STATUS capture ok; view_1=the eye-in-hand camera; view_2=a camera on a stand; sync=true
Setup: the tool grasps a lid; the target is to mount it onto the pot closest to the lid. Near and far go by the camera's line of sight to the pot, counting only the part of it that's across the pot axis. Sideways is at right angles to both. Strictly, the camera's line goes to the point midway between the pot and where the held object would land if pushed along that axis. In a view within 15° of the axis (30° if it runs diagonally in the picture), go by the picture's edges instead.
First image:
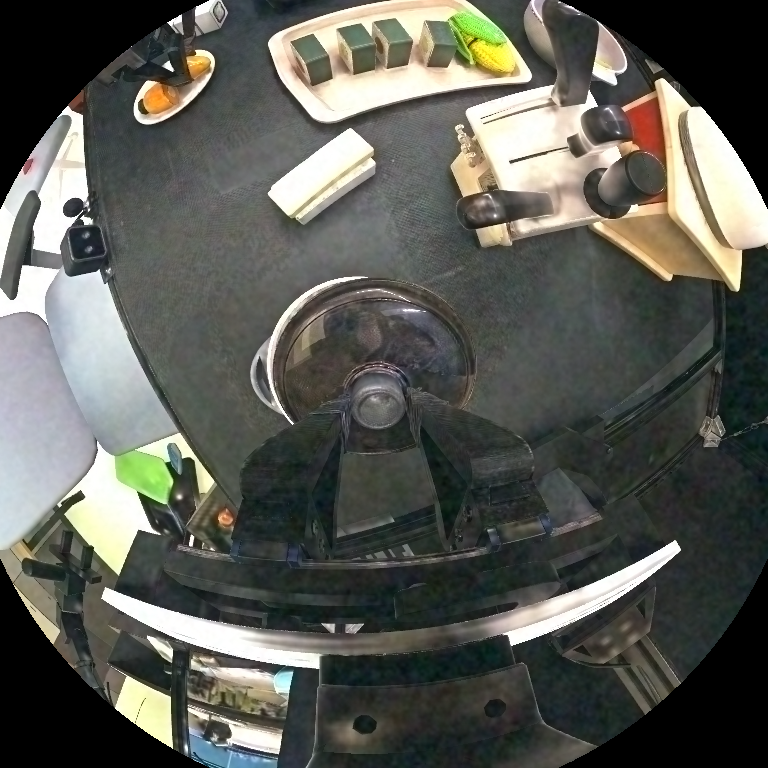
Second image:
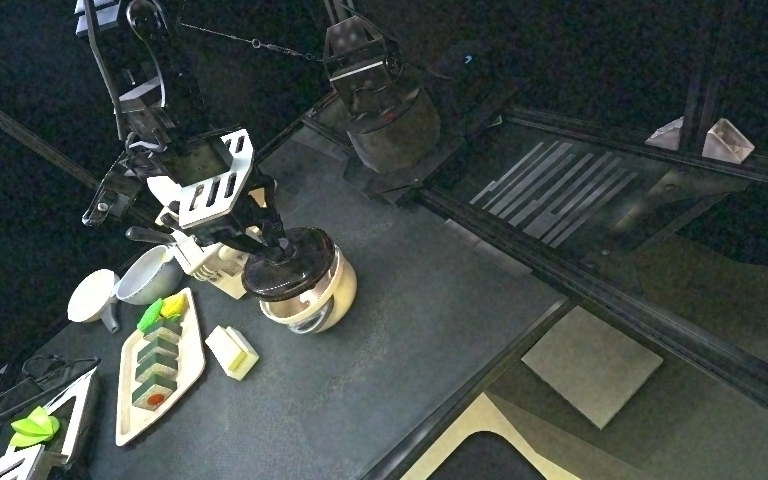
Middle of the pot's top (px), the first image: (357, 373)
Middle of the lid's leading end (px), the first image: (375, 377)
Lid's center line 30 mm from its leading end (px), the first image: (379, 411)
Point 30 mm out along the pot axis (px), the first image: (355, 390)
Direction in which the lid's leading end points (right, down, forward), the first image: [-0.08, -0.55, 0.83]
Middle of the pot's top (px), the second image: (298, 275)
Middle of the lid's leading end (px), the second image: (289, 262)
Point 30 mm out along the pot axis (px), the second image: (282, 261)
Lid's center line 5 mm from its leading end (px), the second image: (287, 259)
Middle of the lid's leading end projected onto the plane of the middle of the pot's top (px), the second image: (297, 268)
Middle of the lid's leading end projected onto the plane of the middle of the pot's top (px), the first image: (375, 370)
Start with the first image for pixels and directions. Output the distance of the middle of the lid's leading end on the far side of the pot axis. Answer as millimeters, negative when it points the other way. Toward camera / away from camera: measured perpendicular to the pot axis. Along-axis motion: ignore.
-2
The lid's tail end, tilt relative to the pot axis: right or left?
Right
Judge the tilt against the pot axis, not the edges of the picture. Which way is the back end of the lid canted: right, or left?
It's canted right.
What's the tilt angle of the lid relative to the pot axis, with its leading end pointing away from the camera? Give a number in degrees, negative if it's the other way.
-13.9
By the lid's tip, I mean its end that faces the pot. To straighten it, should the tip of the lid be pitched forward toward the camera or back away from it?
The tip should be pitched back away from the camera.
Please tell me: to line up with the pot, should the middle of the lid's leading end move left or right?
Left
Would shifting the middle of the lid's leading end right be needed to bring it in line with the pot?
No
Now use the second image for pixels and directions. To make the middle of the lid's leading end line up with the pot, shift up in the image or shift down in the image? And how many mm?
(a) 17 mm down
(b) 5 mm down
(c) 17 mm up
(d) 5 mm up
b
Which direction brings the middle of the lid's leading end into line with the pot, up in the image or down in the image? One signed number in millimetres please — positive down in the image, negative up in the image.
+5
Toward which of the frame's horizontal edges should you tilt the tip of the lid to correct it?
Toward the top edge
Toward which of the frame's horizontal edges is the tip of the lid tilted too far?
Toward the bottom edge
